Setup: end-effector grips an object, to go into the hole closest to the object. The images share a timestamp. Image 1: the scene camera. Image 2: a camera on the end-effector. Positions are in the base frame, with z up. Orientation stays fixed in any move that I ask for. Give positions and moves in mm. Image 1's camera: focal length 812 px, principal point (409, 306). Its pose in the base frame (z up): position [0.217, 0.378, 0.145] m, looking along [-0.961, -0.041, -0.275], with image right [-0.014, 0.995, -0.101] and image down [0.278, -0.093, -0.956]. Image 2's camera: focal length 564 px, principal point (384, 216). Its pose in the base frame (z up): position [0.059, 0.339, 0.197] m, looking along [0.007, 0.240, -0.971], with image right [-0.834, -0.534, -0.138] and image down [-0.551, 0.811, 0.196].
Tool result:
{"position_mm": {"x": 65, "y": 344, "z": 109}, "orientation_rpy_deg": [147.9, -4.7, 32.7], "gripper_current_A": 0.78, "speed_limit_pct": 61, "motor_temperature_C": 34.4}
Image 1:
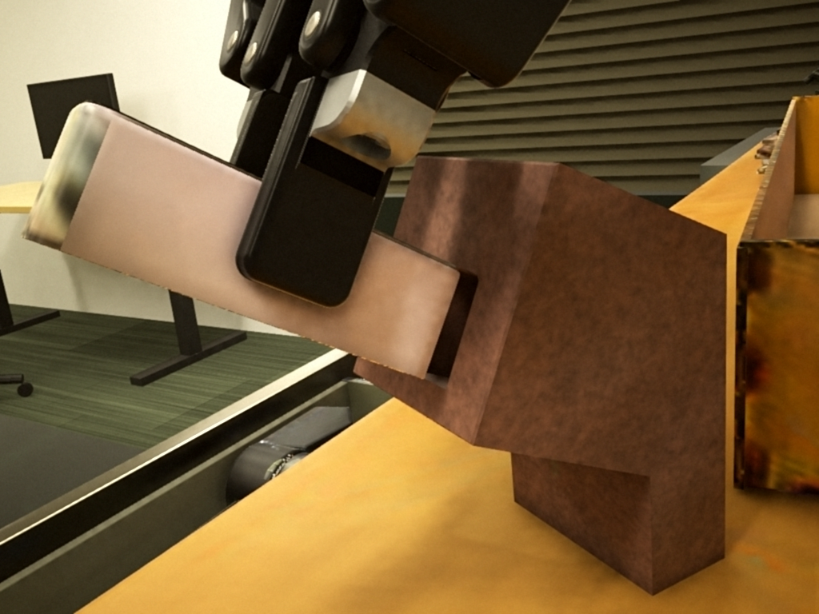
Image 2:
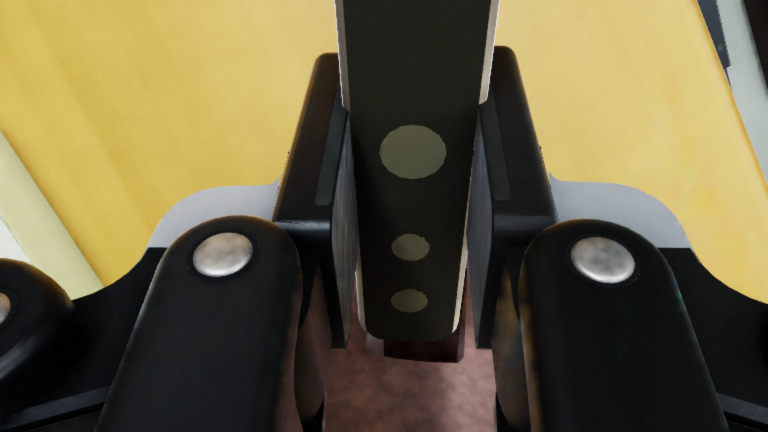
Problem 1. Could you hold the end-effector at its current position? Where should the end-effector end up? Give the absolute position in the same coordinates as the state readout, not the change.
{"x": 65, "y": 344, "z": 109}
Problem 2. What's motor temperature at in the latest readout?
34.4 C
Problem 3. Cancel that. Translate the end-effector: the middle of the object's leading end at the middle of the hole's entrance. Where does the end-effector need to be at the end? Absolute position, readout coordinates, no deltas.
{"x": 61, "y": 346, "z": 107}
